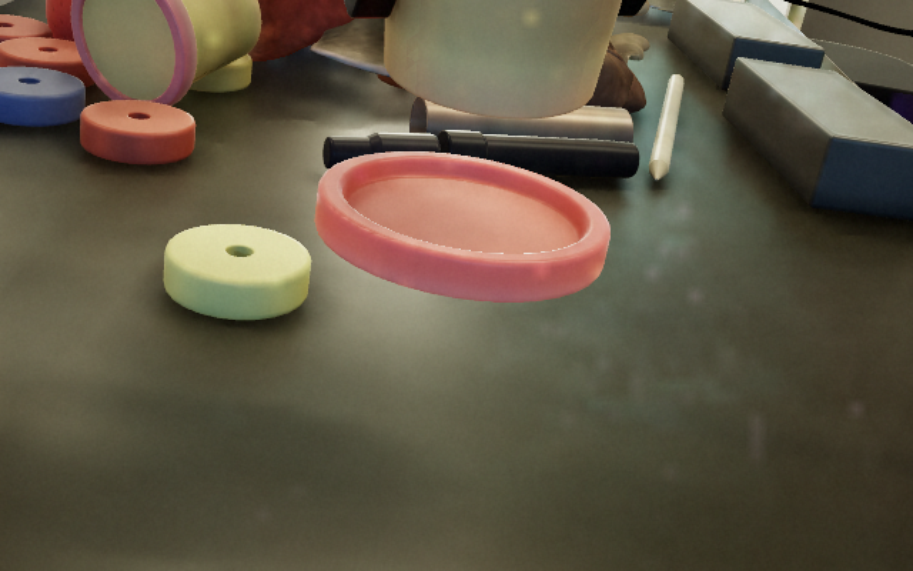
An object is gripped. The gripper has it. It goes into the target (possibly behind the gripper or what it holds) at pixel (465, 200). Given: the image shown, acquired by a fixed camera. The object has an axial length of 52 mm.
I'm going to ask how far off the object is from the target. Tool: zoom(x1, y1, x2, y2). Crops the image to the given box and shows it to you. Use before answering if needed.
zoom(260, 0, 750, 490)
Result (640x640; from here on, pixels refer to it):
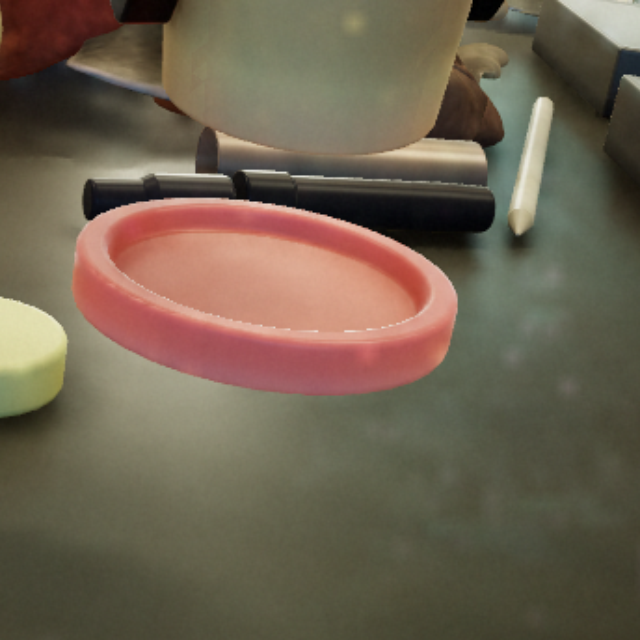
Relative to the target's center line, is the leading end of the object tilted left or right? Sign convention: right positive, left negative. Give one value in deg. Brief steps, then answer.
Leading end at [299, 97]
10 mm back along its center line: [310, 26]
If it were straight, that would be at [312, 24]
The difference has a component of 1.1 px left
At about 7.54 px/mm, that's 1.1 / 7.54 = 0.1 mm
Its top leans asin(0.1 / 10) = 1° that way, so its leading end points right
Final answer: 1
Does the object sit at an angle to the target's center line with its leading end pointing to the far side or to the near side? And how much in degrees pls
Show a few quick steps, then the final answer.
If it were straight, the object would be seen about 77° from end-on
It's seen about 68° from end-on
Its top leans 77 - 68 = 9° to the near side, so its leading end points to the far side
Final answer: far side, 9°
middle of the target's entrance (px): [269, 261]
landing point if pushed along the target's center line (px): [272, 256]
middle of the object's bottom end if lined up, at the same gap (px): [296, 102]
